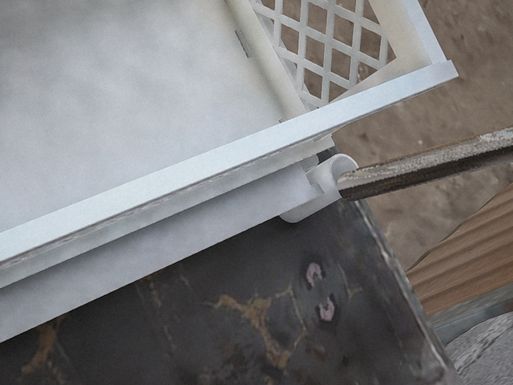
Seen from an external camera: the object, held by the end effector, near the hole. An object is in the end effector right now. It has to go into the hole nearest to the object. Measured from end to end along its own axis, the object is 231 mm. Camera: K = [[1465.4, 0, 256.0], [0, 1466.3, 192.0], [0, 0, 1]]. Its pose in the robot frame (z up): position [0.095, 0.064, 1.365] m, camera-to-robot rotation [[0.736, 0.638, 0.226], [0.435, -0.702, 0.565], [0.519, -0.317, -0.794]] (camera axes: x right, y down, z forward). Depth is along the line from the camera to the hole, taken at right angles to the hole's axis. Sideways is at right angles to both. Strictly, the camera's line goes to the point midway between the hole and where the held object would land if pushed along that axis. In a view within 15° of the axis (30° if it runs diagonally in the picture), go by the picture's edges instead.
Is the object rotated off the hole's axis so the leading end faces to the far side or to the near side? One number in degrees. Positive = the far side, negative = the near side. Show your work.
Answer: Leading end at (350, 186)
50 mm back along its center line: (407, 171)
If it were straight, that would be at (410, 152)
The difference has a component of 10.6 px to the near side
At about 1.56 px/mm, that's 10.6 / 1.56 = 6.8 mm
Its tail end leans asin(6.8 / 50) = 8° that way, so its leading end points to the far side
Final answer: 8
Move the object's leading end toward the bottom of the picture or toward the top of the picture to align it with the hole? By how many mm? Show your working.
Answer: Leading end at (350, 186), hole at (345, 172)
Gap along the axis ≈ 3.4 mm
Pushed straight in, it lands at (346, 188)
Its miss has a component of 14.7 px toward the bottom of the picture
Scale that way ≈ 1.99 px/mm
Offset = 14.7 / 1.99 = 7.4 mm
Final answer: Up, 7.4 mm
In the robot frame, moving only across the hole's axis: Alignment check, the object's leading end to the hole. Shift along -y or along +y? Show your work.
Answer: Move toward the bottom of the picture ≈ -7.4 mm, along [0.91, -0.41, 0.00]
Move to the far side ≈ 4.5 mm, along [0.41, 0.91, 0.00]
y: -7.4 × -0.41 + 4.5 × 0.91 = 7.1 mm
Final answer: +y
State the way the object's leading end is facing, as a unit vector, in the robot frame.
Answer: [-0.07, 0.18, -0.98]
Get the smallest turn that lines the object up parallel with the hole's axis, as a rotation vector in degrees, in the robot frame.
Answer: [-10, -4, 0]
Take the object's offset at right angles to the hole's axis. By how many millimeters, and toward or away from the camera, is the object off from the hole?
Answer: 4.5 mm toward the camera.
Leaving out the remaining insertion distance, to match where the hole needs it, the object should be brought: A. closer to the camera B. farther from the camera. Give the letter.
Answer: B
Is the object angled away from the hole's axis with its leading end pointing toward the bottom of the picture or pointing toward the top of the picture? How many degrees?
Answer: Up, 8°
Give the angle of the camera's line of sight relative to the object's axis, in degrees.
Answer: 34°
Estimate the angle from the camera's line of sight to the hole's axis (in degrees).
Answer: 41°
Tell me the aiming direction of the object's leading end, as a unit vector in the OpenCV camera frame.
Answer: [-0.48, 0.14, 0.86]
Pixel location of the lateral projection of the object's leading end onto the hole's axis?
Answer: (349, 170)
